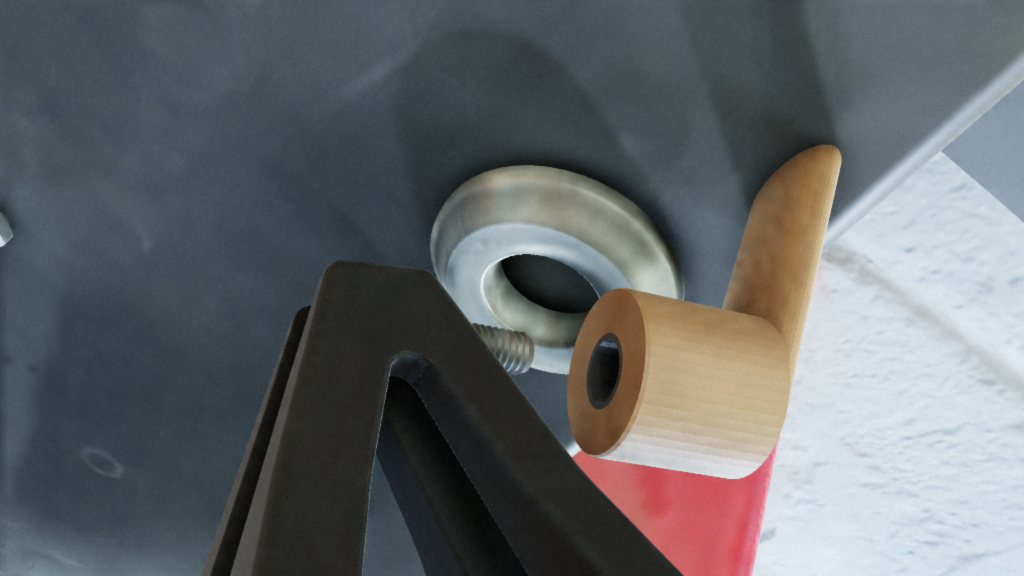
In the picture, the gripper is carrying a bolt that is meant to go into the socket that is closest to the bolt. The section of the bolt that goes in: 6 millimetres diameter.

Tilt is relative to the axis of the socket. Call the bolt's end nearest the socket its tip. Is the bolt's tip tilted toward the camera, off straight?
No.
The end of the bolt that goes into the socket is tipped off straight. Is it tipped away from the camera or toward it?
away
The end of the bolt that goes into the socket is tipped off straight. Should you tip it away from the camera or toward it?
toward
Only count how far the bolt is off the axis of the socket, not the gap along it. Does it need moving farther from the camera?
No.
